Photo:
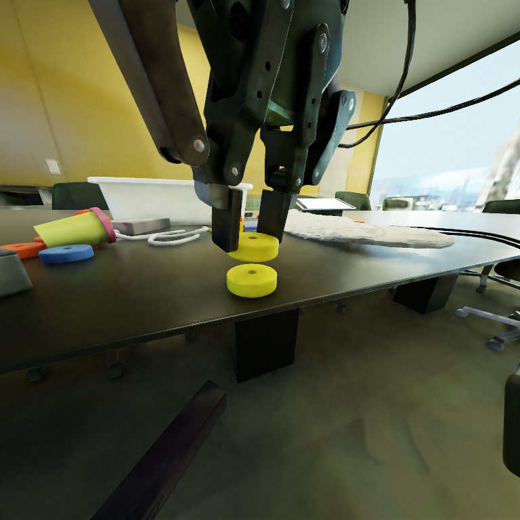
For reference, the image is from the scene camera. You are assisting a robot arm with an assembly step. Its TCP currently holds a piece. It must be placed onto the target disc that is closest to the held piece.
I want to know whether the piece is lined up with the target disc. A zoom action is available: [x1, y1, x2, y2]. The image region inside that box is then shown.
[190, 210, 300, 320]
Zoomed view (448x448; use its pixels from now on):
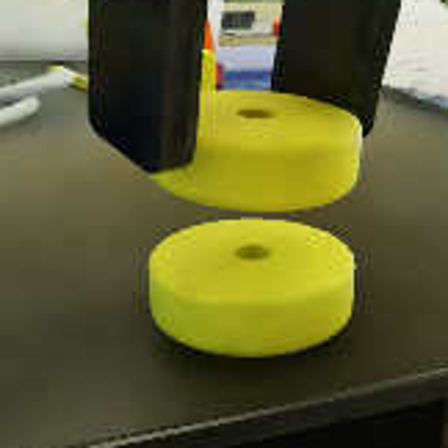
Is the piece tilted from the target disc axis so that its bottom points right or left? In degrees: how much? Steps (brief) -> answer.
Bottom at [252, 173]
10 mm back along its center line: [256, 118]
If it were straight, that would be at [253, 117]
The difference has a component of 3.0 px right
At about 5.89 px/mm, that's 3.0 / 5.89 = 0.5 mm
Its back end leans asin(0.5 / 10) = 3° that way, so its bottom points left
Answer: left, 3 deg
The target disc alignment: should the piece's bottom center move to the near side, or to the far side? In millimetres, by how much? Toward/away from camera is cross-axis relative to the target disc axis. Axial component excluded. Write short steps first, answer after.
Bottom at [252, 173], target disc at [252, 251]
Gap along the axis ≈ 13.7 mm
Pushed straight on, it lands at [252, 245]
Its miss has a component of 6.3 px to the far side
Scale that way ≈ 2.15 px/mm
Offset = 6.3 / 2.15 = 2.9 mm
Answer: near side, 2.9 mm
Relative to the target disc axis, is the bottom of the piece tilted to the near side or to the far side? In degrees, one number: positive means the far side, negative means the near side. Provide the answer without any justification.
3
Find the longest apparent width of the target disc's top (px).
205 px
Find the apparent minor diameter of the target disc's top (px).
80 px
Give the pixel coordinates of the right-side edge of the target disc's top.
[353, 252]
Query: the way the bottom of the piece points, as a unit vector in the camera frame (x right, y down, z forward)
[-0.07, 0.92, 0.38]
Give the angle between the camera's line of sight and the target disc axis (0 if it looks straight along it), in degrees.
67 deg
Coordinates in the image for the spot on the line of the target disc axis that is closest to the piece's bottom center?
[252, 178]
